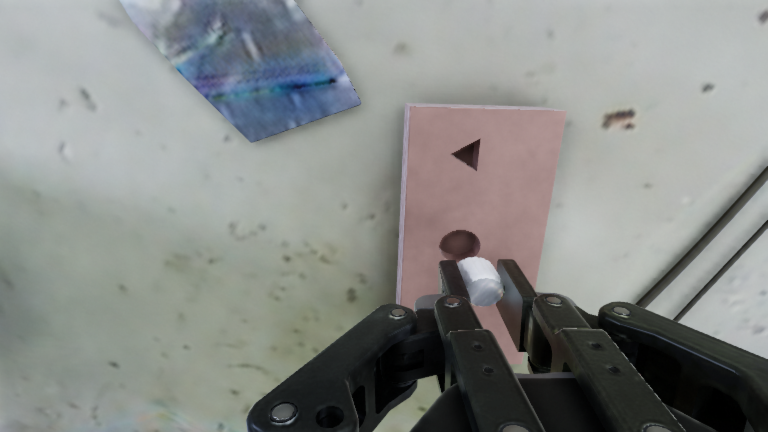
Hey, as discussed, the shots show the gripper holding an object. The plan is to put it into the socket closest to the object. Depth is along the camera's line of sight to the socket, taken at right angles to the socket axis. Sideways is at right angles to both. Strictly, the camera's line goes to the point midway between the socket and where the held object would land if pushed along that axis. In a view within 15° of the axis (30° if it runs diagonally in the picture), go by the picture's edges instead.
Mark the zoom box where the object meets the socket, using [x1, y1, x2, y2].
[410, 190, 510, 290]
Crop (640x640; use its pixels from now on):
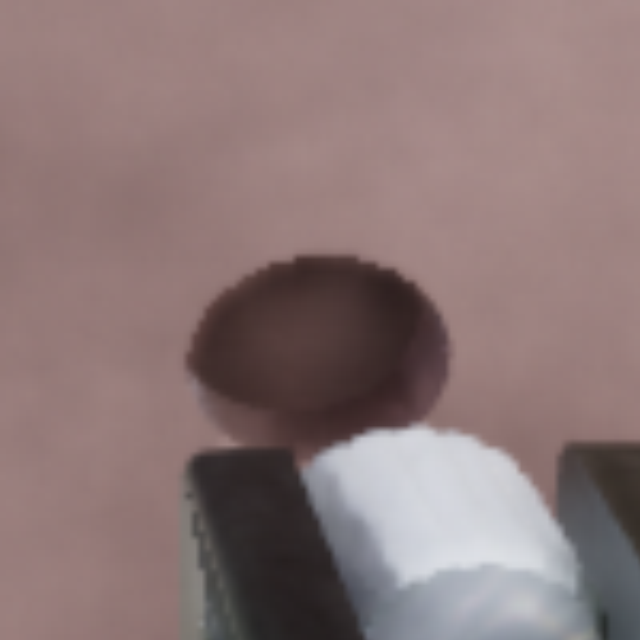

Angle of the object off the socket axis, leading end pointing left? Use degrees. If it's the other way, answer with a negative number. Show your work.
Leading end at [404, 534]
10 mm back along its center line: [446, 606]
If it were straight, that would be at [442, 606]
The difference has a component of 3.3 px right
At about 15.7 px/mm, that's 3.3 / 15.7 = 0.2 mm
Its rear end leans asin(0.2 / 10) = 1° that way, so its leading end points left
Answer: 1

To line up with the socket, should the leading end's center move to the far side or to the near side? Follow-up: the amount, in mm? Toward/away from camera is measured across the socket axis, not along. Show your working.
Leading end at [404, 534], socket at [319, 361]
Gap along the axis ≈ 25.0 mm
Pushed straight in, it lands at [325, 383]
Its miss has a component of 21.8 px to the far side
Scale that way ≈ 11.66 px/mm
Offset = 21.8 / 11.66 = 1.9 mm
Answer: Near side, 1.9 mm
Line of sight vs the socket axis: 27 degrees
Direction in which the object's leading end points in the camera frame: [-0.05, -0.33, 0.94]
